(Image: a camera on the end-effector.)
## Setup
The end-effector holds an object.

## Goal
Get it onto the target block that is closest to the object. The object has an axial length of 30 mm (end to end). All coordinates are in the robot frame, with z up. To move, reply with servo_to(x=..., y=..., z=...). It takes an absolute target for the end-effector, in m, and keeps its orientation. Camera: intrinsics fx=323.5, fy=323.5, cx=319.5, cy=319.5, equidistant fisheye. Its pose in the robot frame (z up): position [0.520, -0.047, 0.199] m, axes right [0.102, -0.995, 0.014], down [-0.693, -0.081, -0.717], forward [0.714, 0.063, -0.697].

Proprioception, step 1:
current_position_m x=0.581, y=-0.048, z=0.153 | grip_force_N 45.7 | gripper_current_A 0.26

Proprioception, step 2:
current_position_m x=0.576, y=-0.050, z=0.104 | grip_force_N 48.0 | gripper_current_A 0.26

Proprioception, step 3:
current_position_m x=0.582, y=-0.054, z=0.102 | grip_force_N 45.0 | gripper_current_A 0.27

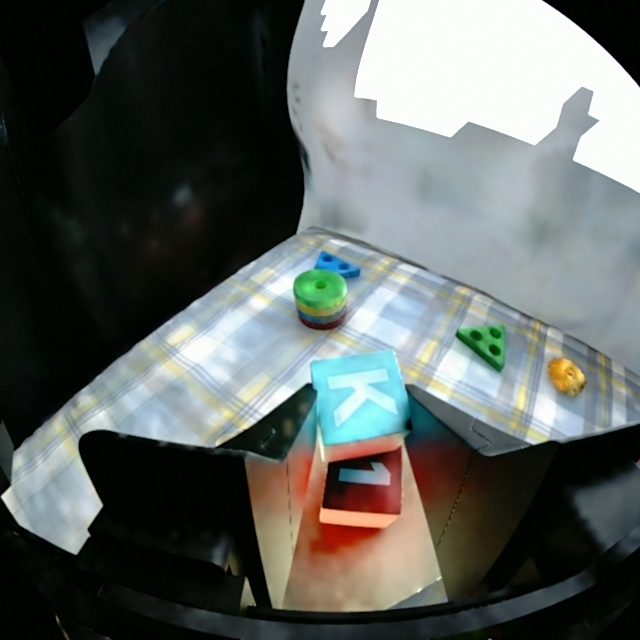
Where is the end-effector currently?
x=0.582, y=-0.054, z=0.102

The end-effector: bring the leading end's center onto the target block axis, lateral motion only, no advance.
servo_to(x=0.561, y=-0.060, z=0.102)
